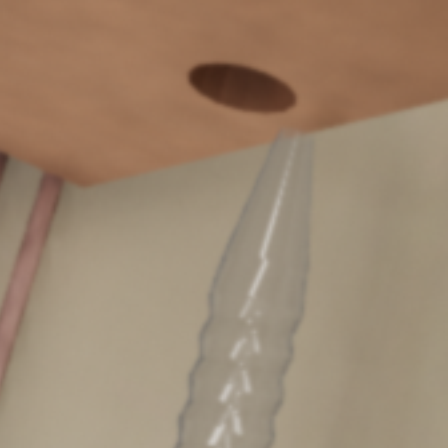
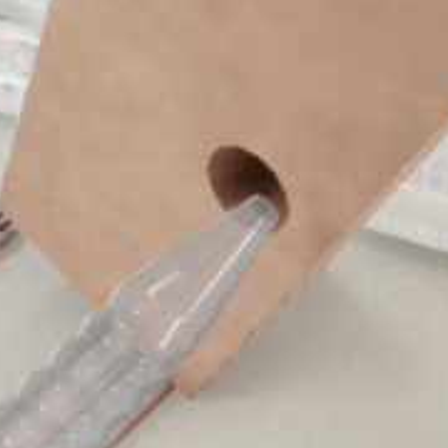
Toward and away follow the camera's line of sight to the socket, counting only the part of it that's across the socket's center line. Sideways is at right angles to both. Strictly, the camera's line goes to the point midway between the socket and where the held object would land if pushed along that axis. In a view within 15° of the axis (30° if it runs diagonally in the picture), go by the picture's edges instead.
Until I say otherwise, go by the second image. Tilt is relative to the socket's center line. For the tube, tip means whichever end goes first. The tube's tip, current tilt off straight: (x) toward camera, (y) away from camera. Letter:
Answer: x
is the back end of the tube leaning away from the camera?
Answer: yes
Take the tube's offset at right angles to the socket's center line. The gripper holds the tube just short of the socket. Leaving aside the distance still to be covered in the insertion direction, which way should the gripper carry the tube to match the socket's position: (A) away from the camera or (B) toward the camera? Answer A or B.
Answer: A
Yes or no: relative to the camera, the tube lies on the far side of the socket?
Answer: No
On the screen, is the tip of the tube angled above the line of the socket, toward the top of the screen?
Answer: Yes
